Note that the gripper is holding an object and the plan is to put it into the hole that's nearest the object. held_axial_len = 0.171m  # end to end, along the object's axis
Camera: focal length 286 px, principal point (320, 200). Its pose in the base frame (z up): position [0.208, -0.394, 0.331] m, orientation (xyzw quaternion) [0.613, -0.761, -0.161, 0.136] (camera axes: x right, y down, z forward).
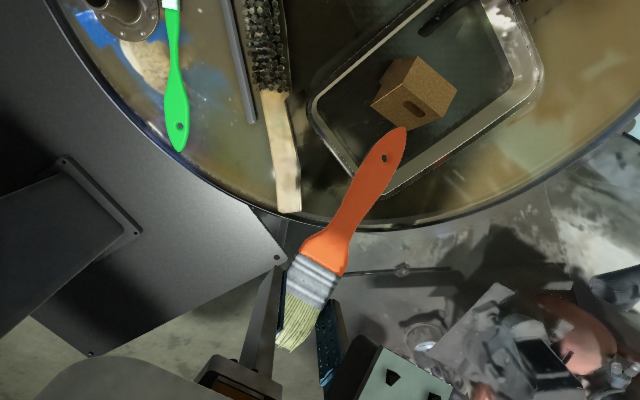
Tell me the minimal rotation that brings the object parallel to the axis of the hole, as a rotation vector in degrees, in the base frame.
[3, 2, 1]

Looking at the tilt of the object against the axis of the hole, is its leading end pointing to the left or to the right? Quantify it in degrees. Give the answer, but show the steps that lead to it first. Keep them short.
Leading end at (402, 128)
50 mm back along its center line: (366, 187)
If it were straight, that would be at (369, 188)
The difference has a component of 3.1 px to the left
At about 1.46 px/mm, that's 3.1 / 1.46 = 2.1 mm
Its tail end leans asin(2.1 / 50) = 2° that way, so its leading end points to the right
So: 2° right

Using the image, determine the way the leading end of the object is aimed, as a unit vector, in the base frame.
[0.60, -0.67, -0.43]

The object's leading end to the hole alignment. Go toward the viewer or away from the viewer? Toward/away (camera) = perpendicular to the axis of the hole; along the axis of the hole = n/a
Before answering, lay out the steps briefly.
Leading end at (402, 128), hole at (413, 109)
Gap along the axis ≈ 15.4 mm
Pushed straight in, it lands at (412, 110)
Its miss has a component of 1.6 px away from the viewer
Scale that way ≈ 0.8 px/mm
Offset = 1.6 / 0.8 = 2.0 mm
So: Toward

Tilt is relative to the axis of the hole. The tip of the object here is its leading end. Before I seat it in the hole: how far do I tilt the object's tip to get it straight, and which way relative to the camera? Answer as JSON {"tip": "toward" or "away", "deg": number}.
{"tip": "away", "deg": 2}

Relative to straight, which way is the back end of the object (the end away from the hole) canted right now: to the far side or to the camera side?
Far side

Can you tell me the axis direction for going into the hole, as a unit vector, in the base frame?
[0.60, -0.64, -0.48]
